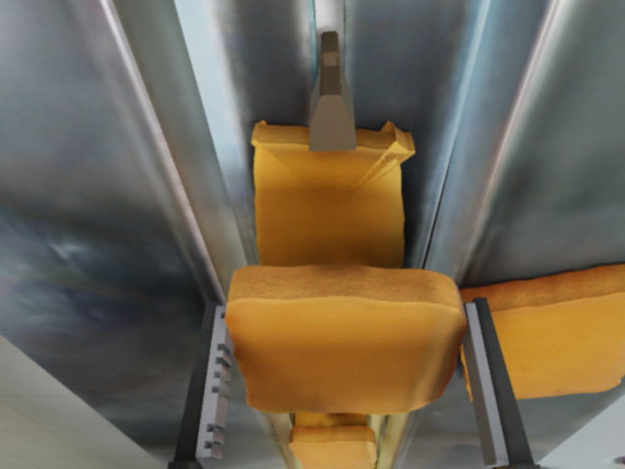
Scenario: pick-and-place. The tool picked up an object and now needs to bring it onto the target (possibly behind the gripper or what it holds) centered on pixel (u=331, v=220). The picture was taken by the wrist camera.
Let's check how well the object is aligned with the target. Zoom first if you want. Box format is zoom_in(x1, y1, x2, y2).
zoom_in(150, 70, 510, 430)
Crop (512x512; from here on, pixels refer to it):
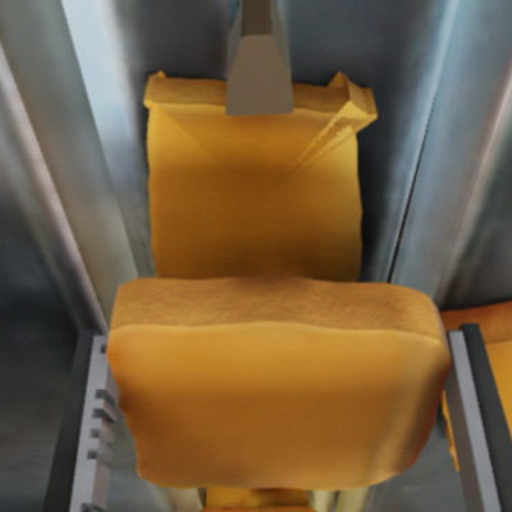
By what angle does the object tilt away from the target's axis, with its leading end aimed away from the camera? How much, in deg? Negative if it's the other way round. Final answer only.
-1
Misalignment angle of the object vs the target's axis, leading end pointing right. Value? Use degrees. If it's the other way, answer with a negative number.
0
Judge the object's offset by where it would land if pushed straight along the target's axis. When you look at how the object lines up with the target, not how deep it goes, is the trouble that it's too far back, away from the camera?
Yes
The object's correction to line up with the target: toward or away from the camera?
Toward
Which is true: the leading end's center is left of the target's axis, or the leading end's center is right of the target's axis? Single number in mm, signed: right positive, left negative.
+4.0
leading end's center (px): (275, 379)
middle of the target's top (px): (257, 213)
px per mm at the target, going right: 3.5
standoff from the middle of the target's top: 41.3 mm
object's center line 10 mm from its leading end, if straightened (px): (276, 414)
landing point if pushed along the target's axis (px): (271, 261)
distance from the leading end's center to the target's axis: 22.3 mm
